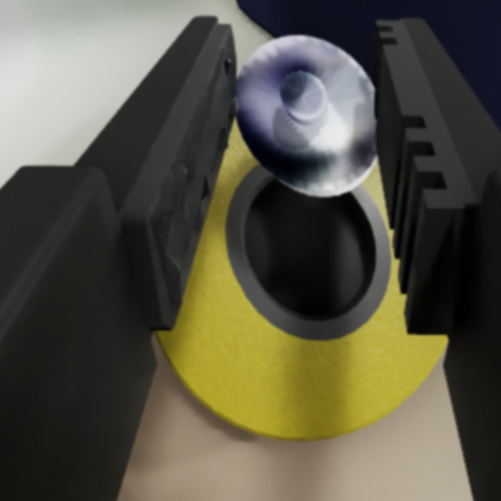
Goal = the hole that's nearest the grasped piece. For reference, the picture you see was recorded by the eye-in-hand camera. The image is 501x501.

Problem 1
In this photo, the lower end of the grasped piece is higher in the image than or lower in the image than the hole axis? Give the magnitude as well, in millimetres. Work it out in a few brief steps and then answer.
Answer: Leading end at (312, 123), hole at (308, 238)
Gap along the axis ≈ 25.7 mm
Pushed straight in, it lands at (305, 155)
Its miss has a component of 82.8 px up in the image
Scale that way ≈ 4.92 px/mm
Offset = 82.8 / 4.92 = 16.8 mm
Answer: Higher, 16.8 mm

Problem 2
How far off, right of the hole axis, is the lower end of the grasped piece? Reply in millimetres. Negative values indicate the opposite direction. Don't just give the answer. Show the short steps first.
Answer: Leading end at (312, 123), hole at (308, 238)
Gap along the axis ≈ 25.7 mm
Pushed straight in, it lands at (305, 155)
Its miss has a component of 4.4 px left
Scale that way ≈ 4.72 px/mm
Offset = 4.4 / 4.72 = 0.9 mm
Answer: -0.9

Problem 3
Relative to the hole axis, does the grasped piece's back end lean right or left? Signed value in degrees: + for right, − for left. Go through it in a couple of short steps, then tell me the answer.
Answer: Leading end at (312, 123)
10 mm back along its center line: (310, 111)
If it were straight, that would be at (316, 104)
The difference has a component of 5.8 px left
At about 6.76 px/mm, that's 5.8 / 6.76 = 0.9 mm
Its back end leans asin(0.9 / 10) = 5° that way, so its leading end points right
Answer: -5

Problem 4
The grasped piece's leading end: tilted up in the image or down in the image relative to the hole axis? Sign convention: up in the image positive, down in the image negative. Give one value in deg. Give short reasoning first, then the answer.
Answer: Leading end at (312, 123)
10 mm back along its center line: (310, 111)
If it were straight, that would be at (316, 104)
The difference has a component of 7.6 px down in the image
At about 6.49 px/mm, that's 7.6 / 6.49 = 1.2 mm
Its back end leans asin(1.2 / 10) = 7° that way, so its leading end points up in the image
Answer: 7
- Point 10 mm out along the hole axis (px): (311, 236)
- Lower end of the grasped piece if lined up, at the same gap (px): (317, 230)
